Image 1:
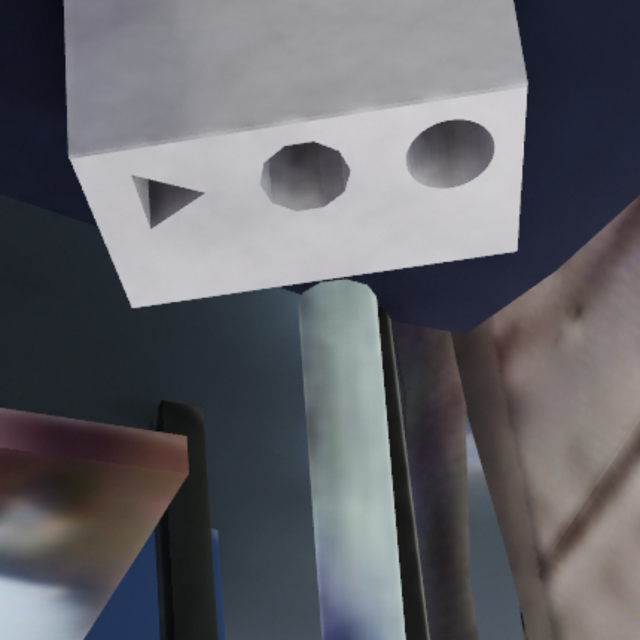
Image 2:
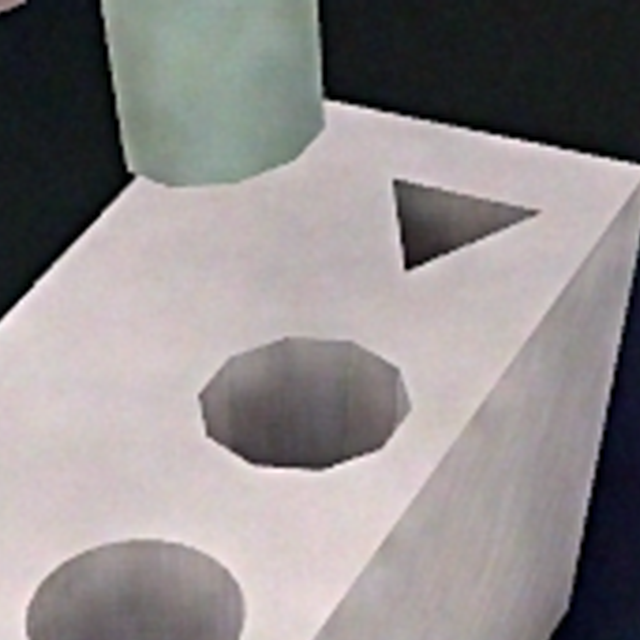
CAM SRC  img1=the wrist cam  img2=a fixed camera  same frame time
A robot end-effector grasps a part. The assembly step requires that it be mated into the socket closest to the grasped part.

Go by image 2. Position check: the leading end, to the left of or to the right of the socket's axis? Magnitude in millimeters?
left, 5.5 mm
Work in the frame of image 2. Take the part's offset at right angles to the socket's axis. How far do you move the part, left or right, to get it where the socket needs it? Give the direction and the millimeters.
5.5 mm right
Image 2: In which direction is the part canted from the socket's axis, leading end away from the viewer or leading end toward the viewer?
toward
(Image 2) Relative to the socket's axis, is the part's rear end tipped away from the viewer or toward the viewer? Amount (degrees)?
away, 4.5°
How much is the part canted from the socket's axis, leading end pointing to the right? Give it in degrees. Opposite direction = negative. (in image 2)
4.9
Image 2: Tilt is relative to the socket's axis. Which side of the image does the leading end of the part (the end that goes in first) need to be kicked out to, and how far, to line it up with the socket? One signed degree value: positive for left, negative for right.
4.9°
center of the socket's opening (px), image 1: (305, 177)
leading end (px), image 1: (337, 301)
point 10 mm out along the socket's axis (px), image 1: (310, 227)
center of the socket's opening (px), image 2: (303, 401)
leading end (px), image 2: (221, 135)
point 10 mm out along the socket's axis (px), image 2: (306, 282)
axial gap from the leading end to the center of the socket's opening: 21.4 mm
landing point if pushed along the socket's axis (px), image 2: (225, 408)
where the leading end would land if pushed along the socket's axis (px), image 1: (325, 195)
